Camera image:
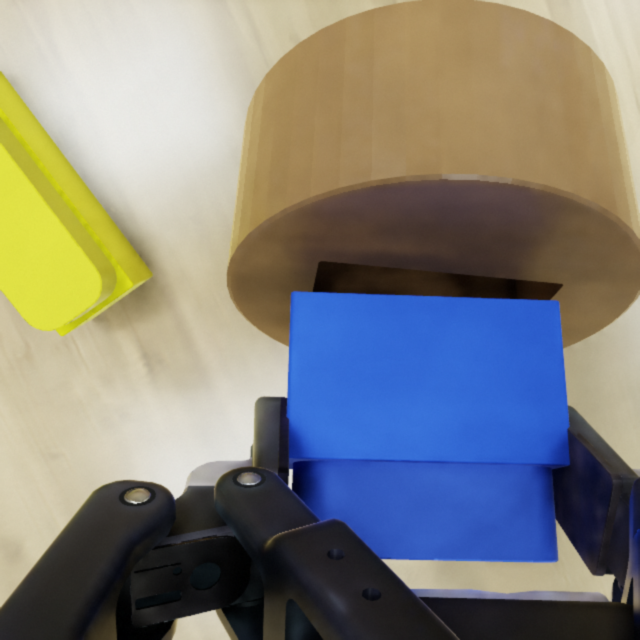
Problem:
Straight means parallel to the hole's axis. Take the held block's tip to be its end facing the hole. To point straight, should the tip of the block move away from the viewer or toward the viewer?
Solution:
away
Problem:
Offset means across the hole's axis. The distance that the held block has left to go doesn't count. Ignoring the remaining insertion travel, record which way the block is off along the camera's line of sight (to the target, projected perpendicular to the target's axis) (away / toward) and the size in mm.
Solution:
Toward, 11.9 mm
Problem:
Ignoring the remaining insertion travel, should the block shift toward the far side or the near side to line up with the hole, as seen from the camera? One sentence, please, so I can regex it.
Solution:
It should shift toward the far side.
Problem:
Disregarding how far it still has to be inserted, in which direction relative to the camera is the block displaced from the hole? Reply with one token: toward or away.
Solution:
toward
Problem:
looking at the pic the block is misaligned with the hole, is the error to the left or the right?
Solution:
to the left
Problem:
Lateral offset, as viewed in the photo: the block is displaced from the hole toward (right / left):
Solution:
Left
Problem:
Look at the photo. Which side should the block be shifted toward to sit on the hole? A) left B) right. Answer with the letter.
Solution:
B
